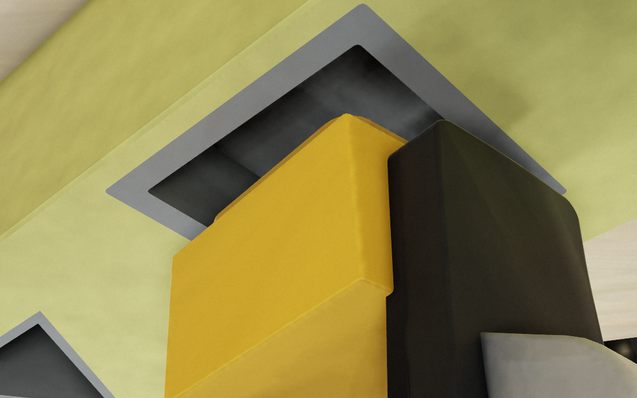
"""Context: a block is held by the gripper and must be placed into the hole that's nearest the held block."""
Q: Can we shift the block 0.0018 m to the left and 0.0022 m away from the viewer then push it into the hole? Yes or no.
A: No. That move goes the wrong way. Tilt the block's tail end 2.1° toward the viewer, pivoting on its leading end. Turn it 8.9° clockwise, as seen from its tail end. Shift the block 0.0018 m to the left and 0.0022 m toward the viewer. Then push it straight in.

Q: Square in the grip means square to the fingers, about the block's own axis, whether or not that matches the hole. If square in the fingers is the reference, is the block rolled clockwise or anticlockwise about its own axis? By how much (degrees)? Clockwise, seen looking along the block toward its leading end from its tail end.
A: Clockwise, 0.3°

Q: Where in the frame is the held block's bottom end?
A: [355, 209]

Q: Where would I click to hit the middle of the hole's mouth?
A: [338, 191]

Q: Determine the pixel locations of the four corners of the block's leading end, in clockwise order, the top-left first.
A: [203, 223], [345, 103], [510, 194], [362, 288]

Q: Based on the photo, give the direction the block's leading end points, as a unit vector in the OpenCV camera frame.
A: [-0.03, -0.81, 0.59]

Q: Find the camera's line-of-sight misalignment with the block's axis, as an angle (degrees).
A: 53.8°

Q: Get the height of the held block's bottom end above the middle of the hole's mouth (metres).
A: 0.0012 m

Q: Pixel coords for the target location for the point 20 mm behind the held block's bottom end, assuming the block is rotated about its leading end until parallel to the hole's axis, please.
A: [369, 354]

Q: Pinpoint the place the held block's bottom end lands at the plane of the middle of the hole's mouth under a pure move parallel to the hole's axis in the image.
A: [354, 201]
